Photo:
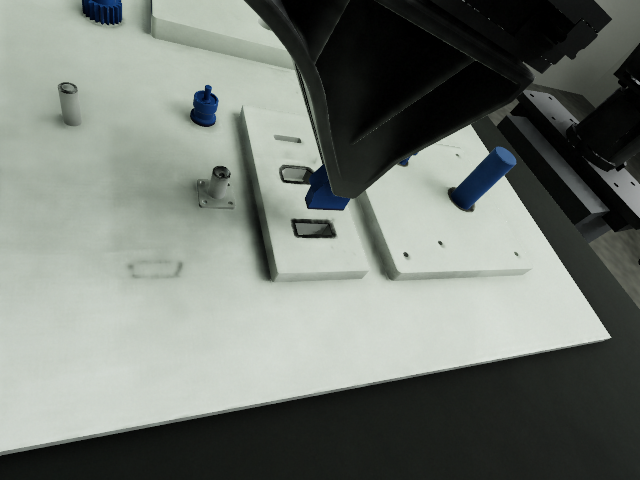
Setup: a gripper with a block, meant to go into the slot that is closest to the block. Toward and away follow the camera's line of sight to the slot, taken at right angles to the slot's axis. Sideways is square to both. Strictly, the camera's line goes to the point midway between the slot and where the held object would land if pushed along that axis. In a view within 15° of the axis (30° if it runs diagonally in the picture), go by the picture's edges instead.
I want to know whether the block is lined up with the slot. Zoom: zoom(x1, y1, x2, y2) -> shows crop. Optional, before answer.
zoom(260, 160, 370, 270)
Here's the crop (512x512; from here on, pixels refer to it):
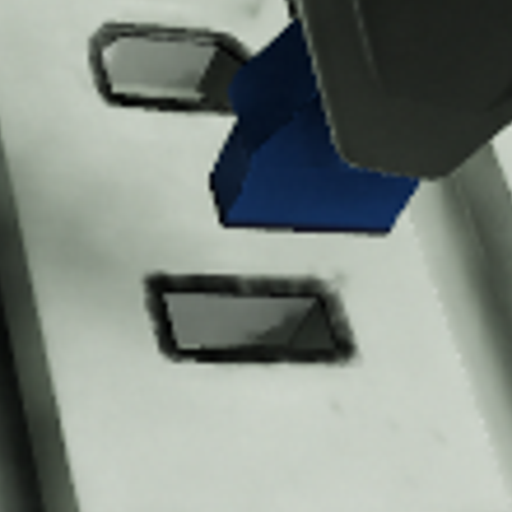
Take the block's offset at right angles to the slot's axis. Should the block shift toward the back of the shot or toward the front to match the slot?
Toward the back
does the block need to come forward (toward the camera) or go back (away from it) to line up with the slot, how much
back, 1.5 mm
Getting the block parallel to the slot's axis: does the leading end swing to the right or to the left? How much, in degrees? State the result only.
2 degrees left
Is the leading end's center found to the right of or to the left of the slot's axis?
left
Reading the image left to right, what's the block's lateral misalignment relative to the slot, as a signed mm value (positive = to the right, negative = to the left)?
-1.9 mm
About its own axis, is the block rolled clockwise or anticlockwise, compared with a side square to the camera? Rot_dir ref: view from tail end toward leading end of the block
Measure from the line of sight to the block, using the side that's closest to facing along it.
anticlockwise
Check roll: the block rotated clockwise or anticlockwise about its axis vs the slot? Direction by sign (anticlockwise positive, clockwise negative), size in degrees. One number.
-1
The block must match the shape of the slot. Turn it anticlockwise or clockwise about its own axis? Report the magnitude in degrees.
1 degree anticlockwise
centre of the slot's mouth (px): [252, 319]
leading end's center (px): [298, 207]
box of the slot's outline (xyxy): [162, 288, 339, 350]
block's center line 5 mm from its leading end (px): [316, 174]
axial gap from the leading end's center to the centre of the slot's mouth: 19.0 mm
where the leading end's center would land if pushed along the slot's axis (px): [231, 319]
